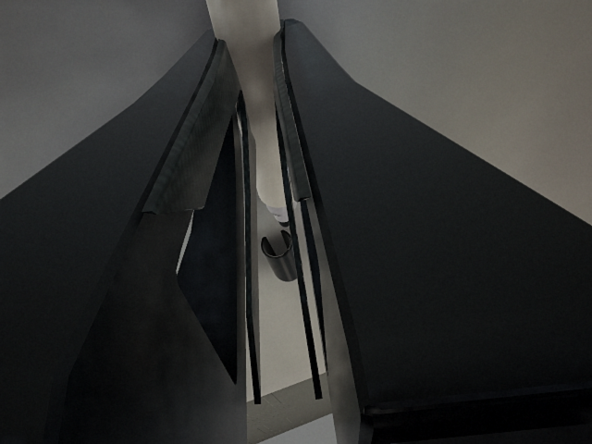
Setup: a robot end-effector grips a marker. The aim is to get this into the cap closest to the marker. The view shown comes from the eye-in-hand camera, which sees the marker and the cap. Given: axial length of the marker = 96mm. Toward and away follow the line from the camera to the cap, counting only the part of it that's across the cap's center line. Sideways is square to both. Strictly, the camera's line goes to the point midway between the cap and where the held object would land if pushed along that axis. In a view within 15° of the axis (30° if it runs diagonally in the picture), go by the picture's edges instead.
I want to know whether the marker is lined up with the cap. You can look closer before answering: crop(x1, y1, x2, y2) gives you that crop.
crop(240, 170, 360, 290)
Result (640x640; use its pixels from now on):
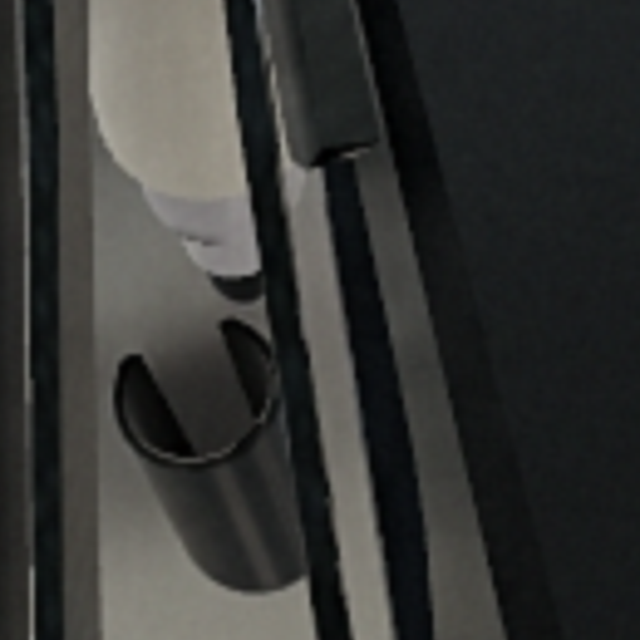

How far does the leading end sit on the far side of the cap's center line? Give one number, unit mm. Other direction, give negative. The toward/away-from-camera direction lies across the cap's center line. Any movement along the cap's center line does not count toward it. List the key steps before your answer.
Leading end at (248, 296), cap at (195, 386)
Gap along the axis ≈ 15.1 mm
Pushed straight in, it lands at (295, 411)
Its miss has a component of 63.0 px to the near side
Scale that way ≈ 14.91 px/mm
Offset = 63.0 / 14.91 = 4.2 mm
Answer: -4.2

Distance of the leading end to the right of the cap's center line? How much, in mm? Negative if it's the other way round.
4.8

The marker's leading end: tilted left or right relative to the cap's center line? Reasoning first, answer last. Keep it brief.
Leading end at (248, 296)
20 mm back along its center line: (211, 107)
If it were straight, that would be at (171, 109)
The difference has a component of 36.7 px right
At about 20.75 px/mm, that's 36.7 / 20.75 = 1.8 mm
Its rear end leans asin(1.8 / 20) = 5° that way, so its leading end points left
Answer: left

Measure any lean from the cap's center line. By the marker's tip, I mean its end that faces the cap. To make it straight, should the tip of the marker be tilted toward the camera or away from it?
The tip should be tilted 2° toward the camera.

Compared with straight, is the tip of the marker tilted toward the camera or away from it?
The tip is tilted 2° away from the camera.
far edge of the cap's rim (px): (169, 326)
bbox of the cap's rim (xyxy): [123, 320, 268, 455]
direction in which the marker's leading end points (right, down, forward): [0.07, 0.46, 0.88]
